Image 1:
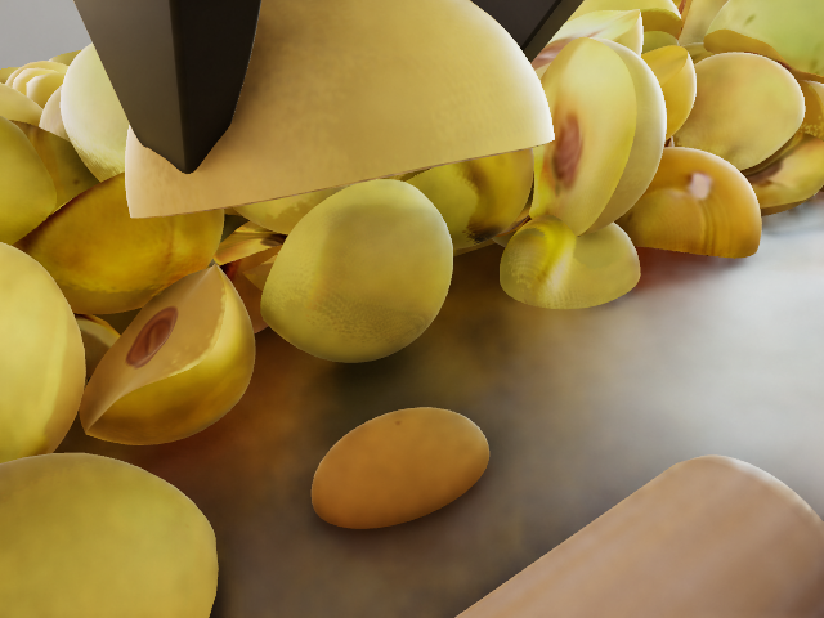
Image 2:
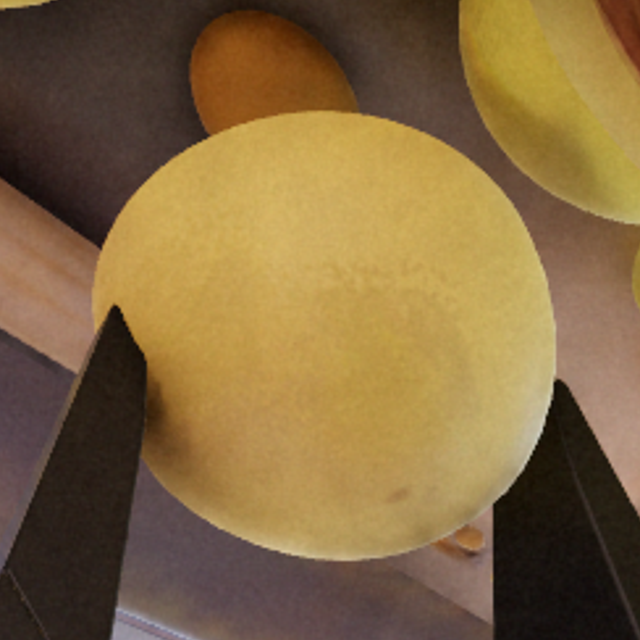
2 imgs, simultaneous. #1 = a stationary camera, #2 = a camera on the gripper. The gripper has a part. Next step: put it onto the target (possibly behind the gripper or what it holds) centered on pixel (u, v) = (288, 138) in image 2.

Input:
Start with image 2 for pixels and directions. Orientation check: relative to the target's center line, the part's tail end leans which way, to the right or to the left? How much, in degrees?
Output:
4° right

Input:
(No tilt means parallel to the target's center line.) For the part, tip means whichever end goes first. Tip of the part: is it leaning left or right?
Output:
Left.

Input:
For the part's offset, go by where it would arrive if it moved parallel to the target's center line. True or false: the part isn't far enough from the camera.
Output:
False

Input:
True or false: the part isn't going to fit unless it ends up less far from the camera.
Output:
True

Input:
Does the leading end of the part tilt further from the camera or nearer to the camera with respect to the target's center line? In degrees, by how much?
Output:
1° further
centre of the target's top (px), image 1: (393, 424)
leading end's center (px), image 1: (355, 176)
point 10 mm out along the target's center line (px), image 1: (385, 386)
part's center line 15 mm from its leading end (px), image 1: (335, 82)
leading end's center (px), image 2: (334, 332)
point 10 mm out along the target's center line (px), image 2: (294, 165)
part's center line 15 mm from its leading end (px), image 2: (360, 403)
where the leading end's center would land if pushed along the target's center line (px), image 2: (291, 149)
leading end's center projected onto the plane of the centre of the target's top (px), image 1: (404, 423)

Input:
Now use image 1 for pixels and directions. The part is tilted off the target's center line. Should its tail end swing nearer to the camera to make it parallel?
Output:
yes

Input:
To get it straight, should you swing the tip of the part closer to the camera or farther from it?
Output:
farther
